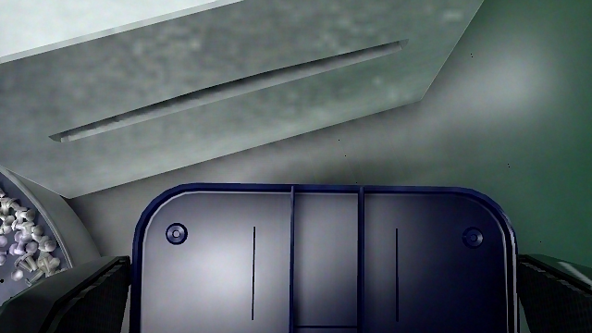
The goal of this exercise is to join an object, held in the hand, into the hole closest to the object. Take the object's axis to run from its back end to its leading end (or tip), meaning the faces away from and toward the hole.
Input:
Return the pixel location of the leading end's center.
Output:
(325, 184)

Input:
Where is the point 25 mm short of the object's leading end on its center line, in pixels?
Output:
(324, 323)

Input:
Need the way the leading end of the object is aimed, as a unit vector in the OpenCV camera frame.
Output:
[0.01, -0.99, 0.10]

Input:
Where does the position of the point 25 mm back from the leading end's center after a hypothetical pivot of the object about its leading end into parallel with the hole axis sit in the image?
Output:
(367, 319)

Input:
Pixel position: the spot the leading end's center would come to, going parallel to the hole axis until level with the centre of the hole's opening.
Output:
(290, 71)

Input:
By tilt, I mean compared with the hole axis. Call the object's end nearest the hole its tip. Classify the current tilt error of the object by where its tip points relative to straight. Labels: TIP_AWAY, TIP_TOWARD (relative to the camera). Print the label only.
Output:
TIP_TOWARD

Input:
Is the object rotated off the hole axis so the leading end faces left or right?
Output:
Right

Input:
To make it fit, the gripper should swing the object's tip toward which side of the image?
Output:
Left
